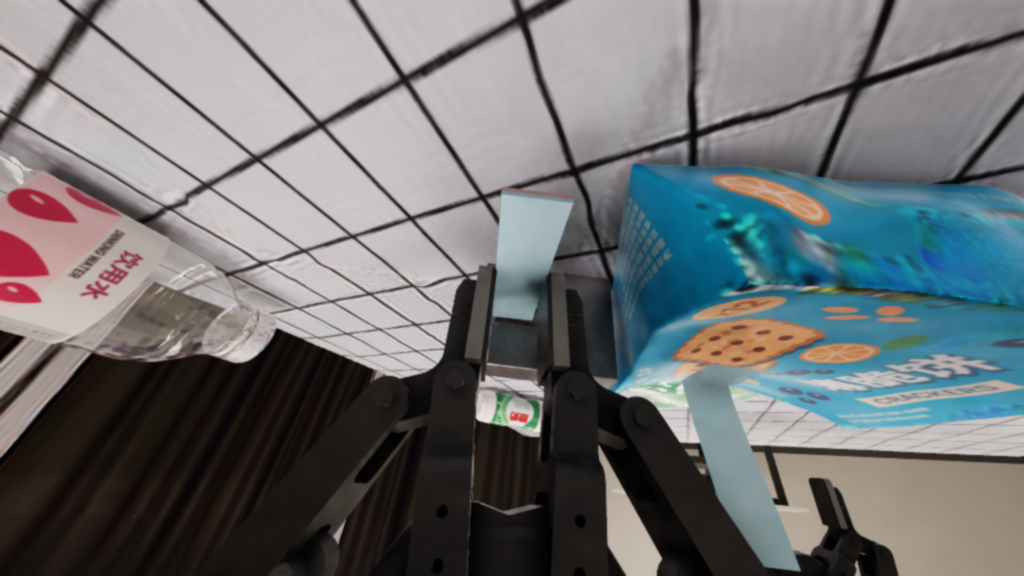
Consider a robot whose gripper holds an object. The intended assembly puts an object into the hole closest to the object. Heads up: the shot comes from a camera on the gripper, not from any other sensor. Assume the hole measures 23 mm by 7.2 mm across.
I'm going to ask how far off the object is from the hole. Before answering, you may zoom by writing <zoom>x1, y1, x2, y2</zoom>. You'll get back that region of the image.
<zoom>460, 190, 600, 330</zoom>
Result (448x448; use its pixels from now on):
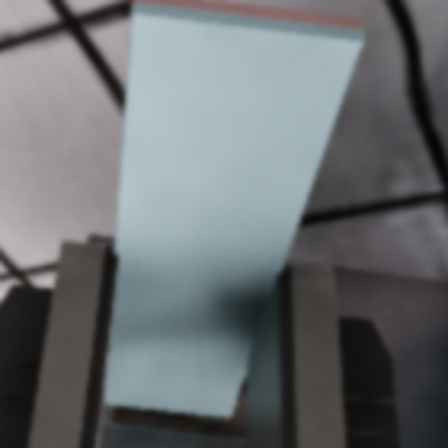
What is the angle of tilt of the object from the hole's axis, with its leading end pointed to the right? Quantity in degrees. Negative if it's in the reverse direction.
-1
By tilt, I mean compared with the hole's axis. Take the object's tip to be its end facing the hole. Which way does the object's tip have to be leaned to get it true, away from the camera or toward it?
Toward
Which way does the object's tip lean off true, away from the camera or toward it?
Away
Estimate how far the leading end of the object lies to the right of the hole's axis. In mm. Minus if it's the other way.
-3.4
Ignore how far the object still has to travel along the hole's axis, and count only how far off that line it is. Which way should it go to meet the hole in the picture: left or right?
Right
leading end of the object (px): [167, 400]
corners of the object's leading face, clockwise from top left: [104, 383], [232, 397], [231, 418], [101, 403]
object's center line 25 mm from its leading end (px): [185, 318]
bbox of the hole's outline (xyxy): [109, 380, 266, 441]
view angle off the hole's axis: 27°
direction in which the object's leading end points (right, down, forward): [-0.09, 0.49, 0.87]
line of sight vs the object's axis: 25°
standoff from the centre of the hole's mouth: 2.1 mm
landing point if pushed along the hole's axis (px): [166, 407]
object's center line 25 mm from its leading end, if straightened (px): [182, 310]
